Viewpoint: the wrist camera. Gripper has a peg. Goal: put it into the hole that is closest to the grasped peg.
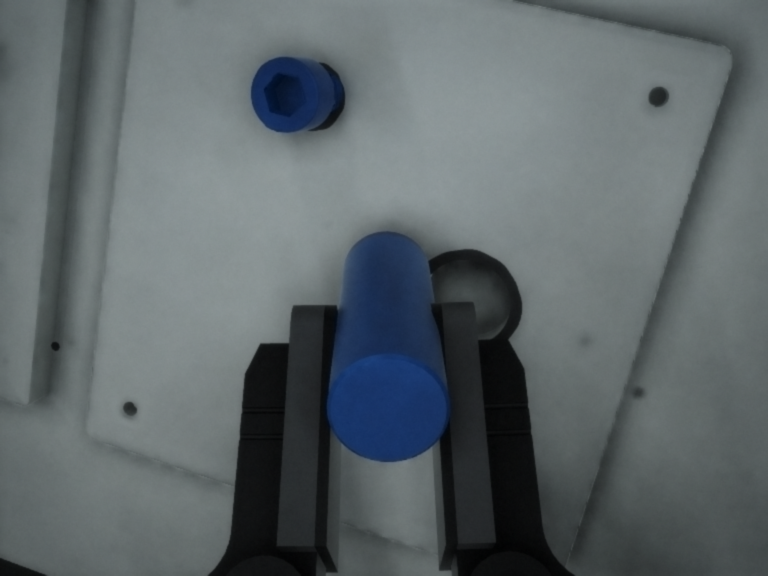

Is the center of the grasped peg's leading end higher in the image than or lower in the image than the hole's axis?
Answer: higher

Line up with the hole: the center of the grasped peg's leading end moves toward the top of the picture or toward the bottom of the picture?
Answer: down

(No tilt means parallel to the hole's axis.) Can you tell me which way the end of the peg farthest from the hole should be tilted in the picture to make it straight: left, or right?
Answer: Left

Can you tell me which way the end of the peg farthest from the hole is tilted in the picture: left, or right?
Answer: Right

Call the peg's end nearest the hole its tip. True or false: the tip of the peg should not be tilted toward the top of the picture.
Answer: True

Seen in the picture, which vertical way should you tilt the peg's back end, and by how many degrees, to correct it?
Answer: Up, 8°
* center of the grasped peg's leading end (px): (386, 271)
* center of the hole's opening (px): (465, 303)
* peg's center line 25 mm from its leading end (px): (386, 328)
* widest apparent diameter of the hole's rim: 91 px
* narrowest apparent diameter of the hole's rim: 85 px
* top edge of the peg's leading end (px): (386, 230)
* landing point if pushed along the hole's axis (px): (396, 262)
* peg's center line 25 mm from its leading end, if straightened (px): (349, 305)
